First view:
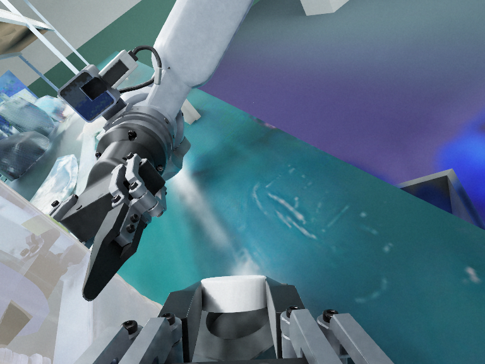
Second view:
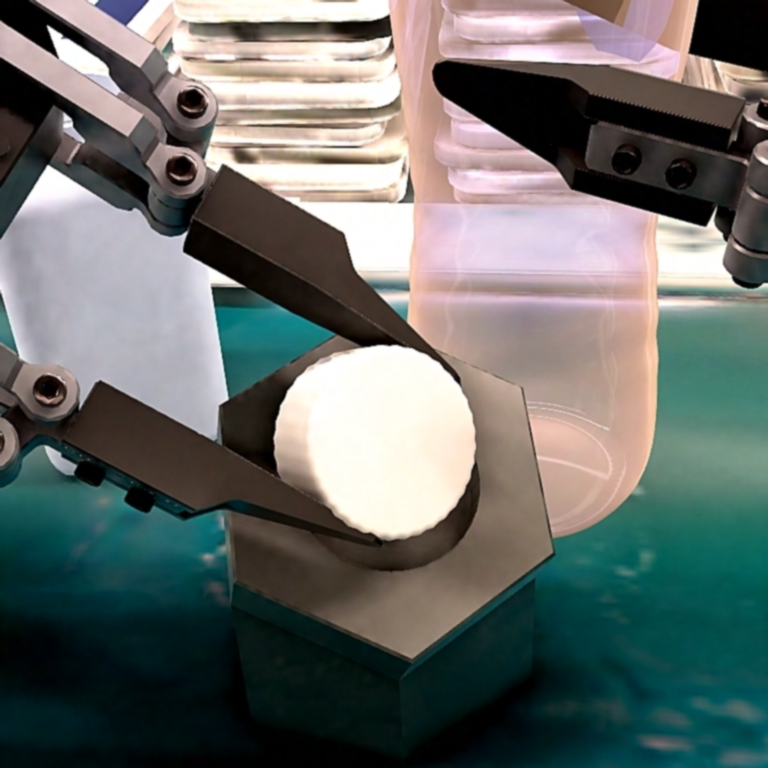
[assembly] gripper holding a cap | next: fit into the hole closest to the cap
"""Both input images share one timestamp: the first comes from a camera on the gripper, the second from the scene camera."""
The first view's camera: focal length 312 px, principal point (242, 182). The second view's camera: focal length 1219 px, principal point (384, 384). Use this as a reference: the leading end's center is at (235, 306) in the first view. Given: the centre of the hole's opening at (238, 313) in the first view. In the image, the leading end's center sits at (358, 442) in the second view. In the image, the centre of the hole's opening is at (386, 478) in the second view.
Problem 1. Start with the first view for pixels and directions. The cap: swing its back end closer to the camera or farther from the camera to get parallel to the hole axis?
closer
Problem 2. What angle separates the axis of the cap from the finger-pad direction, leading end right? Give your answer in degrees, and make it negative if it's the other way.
0
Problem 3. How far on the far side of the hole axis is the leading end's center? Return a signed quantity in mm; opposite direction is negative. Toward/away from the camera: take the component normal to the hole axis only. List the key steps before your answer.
The first view: leading end at (235, 306), hole at (238, 313)
The second view: leading end at (358, 442), hole at (386, 478)
Let g be the gap along the axis, d the offset away from the first view's camera, and s the offset to the right in the first view
s ≈ -1.1 mm
In the first view it looks 3.8 mm out along the axis: 0.81 g + 0.59 d = 3.8
In the second view it looks -7.9 mm across the axis (right is positive): 1.0 d + 0.09 s = -7.9
Solving: g = 10.4 mm, d = -7.8 mm
Answer: -7.8
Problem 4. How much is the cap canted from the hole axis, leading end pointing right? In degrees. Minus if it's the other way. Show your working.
Leading end at (235, 306)
10 mm back along its center line: (234, 287)
If it were straight, that would be at (231, 290)
The difference has a component of 3.9 px right
At about 1.84 px/mm, that's 3.9 / 1.84 = 2.1 mm
Its back end leans asin(2.1 / 10) = 12° that way, so its leading end points left
Answer: -12
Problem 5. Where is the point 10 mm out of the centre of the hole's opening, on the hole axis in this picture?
(235, 298)
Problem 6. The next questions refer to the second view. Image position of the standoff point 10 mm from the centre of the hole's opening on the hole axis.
(394, 460)
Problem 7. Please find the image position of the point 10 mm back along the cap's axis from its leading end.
(383, 442)
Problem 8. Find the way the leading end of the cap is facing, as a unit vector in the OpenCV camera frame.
[-0.49, 0.05, 0.87]
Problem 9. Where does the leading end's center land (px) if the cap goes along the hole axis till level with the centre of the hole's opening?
(352, 462)
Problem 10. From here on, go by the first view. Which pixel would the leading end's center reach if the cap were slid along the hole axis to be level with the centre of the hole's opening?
(239, 322)
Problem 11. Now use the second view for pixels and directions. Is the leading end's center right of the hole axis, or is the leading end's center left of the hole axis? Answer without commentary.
left
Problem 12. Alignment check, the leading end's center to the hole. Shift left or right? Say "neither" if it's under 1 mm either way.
right
